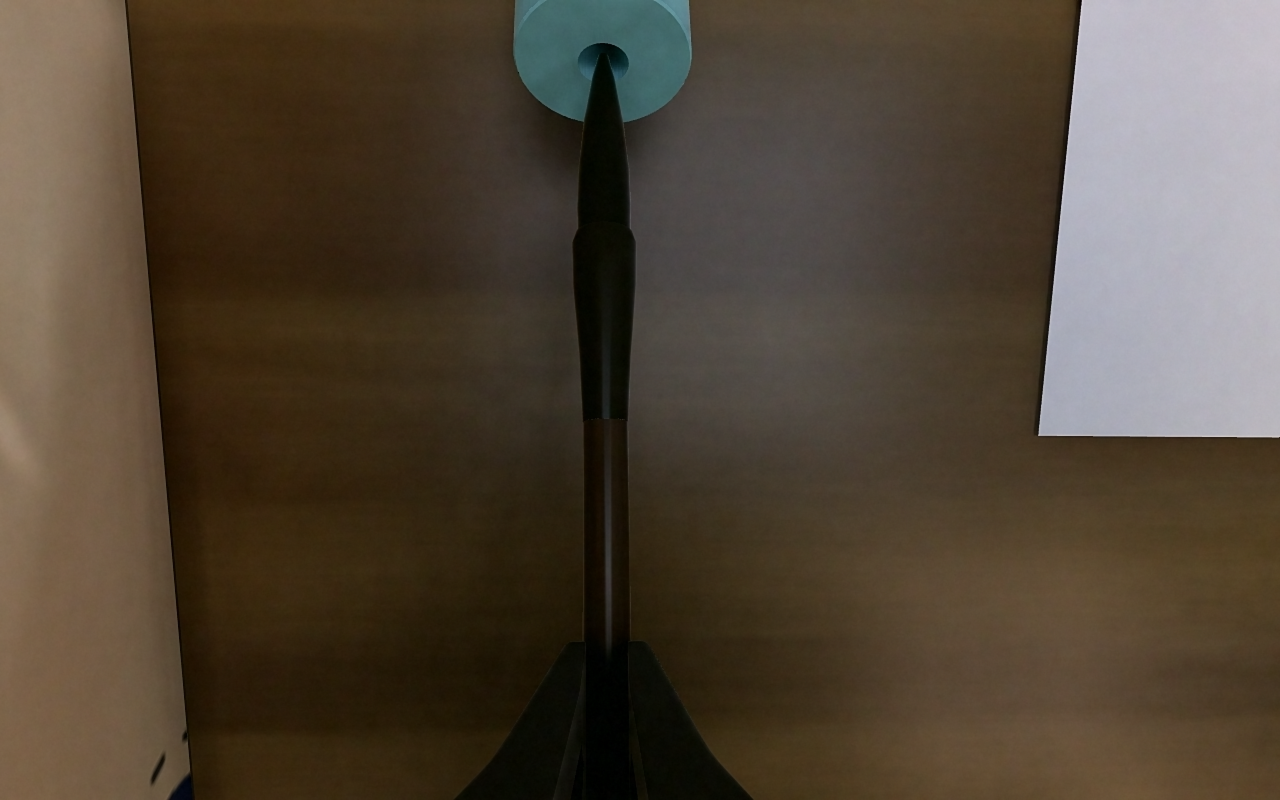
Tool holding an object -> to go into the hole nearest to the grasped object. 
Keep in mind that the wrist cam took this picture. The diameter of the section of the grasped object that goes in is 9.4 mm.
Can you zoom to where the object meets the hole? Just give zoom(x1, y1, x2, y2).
zoom(470, 0, 700, 230)
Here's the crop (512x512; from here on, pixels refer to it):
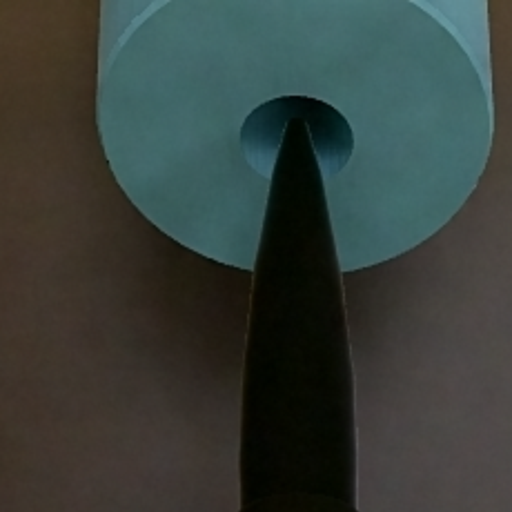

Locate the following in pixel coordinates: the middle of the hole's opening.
(296, 142)

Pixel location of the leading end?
(296, 119)

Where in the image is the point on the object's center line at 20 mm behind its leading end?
(297, 325)

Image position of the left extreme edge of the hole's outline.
(239, 140)

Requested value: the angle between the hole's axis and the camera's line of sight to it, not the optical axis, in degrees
46

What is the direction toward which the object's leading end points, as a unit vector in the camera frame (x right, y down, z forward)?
[-0.02, -0.98, 0.19]

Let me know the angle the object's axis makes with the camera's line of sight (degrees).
51

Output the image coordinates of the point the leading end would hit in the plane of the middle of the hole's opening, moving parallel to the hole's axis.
(296, 102)

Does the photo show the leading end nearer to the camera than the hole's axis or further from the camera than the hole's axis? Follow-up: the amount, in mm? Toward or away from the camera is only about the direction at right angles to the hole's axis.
4 mm nearer

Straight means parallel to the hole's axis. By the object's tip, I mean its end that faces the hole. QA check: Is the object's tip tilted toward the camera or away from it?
The tip is tilted 5° toward the camera.

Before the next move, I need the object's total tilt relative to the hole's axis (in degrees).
5
